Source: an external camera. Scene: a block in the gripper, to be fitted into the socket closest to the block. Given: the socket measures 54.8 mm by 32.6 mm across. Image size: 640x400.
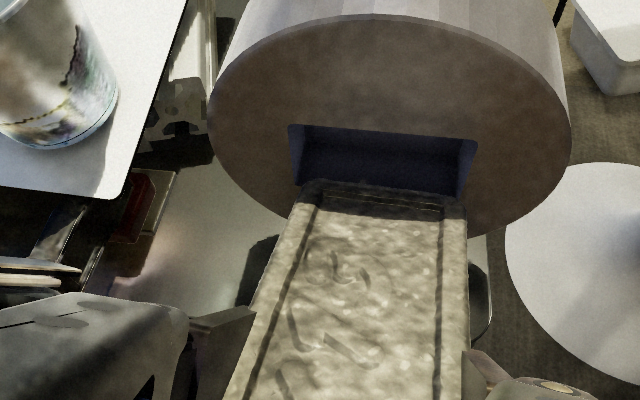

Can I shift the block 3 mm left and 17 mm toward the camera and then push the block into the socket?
No. Swing the block's tail end 3° right and 19° away from the camera, pivoting on its leading end. Then make that move, and push it straight in.

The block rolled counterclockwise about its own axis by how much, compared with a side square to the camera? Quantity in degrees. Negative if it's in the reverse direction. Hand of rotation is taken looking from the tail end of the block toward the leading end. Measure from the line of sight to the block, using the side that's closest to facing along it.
3
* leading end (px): (380, 217)
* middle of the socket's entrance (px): (376, 165)
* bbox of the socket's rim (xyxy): [284, 122, 480, 204]
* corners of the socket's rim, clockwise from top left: (284, 122), (480, 140), (457, 204), (294, 185)
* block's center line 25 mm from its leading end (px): (369, 272)
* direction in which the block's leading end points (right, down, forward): [0.22, -0.61, 0.76]
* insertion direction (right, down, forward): [0.17, -0.84, 0.52]
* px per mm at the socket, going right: 3.3
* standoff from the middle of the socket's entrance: 8 mm
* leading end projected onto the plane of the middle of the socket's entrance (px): (382, 197)
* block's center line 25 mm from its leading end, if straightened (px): (371, 288)
